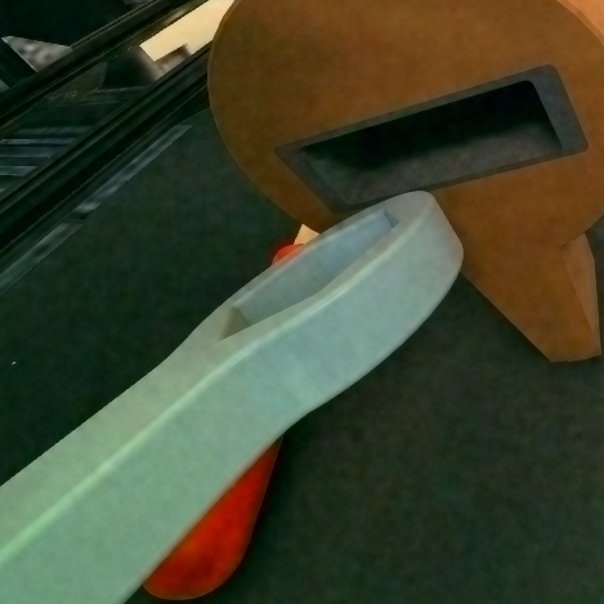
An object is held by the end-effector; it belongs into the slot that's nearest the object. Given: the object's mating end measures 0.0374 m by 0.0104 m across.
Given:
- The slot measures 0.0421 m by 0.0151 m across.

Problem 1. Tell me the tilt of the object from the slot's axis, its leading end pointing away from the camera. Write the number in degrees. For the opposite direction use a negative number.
3
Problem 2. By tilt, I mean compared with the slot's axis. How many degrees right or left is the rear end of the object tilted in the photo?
27° left.
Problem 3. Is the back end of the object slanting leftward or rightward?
It slants leftward.
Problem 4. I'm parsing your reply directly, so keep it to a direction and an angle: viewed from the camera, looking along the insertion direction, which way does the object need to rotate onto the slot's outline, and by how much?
clockwise 13°
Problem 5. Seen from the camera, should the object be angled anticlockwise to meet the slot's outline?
No
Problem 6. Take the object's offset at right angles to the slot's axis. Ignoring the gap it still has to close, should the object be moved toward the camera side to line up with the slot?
Yes
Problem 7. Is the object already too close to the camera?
No
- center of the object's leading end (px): (416, 217)
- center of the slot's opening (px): (429, 149)
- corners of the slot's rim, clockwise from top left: (296, 148), (530, 78), (564, 150), (348, 205)
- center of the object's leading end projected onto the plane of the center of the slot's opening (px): (420, 204)
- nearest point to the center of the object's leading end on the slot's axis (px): (425, 162)
